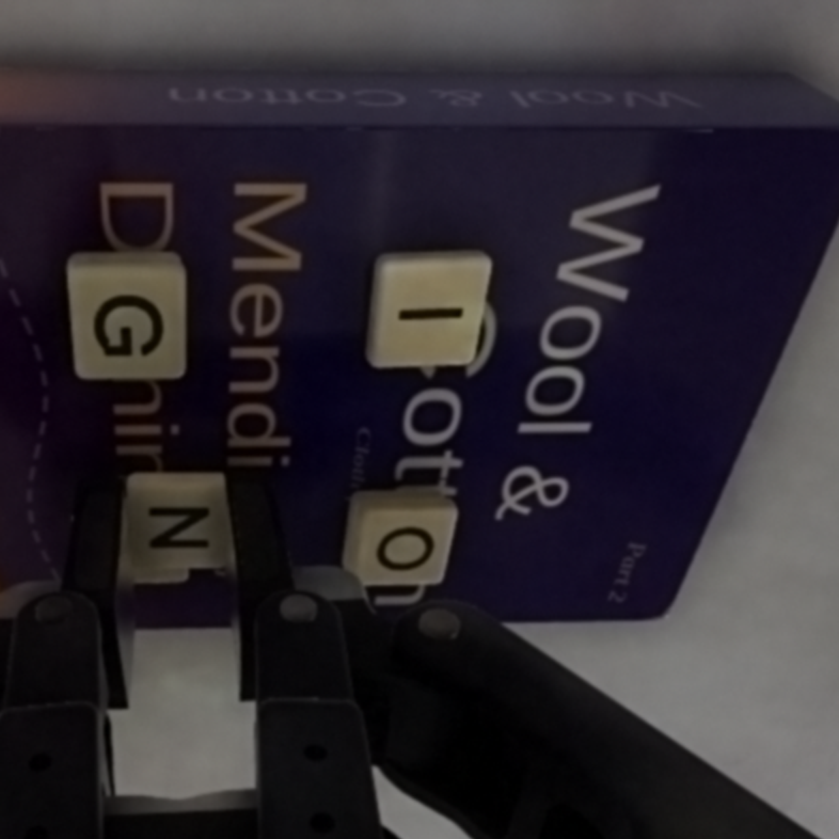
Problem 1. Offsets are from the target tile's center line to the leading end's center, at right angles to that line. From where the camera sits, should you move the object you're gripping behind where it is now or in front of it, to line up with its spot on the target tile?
Behind

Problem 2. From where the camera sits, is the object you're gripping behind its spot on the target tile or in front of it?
In front

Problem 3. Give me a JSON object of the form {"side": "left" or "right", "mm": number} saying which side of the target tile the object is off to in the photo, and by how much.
{"side": "right", "mm": 7.2}

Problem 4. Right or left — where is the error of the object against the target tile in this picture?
Right

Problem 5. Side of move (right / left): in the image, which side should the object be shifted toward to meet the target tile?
Left

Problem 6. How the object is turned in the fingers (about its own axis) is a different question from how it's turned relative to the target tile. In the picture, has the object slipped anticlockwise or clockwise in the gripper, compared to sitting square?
clockwise
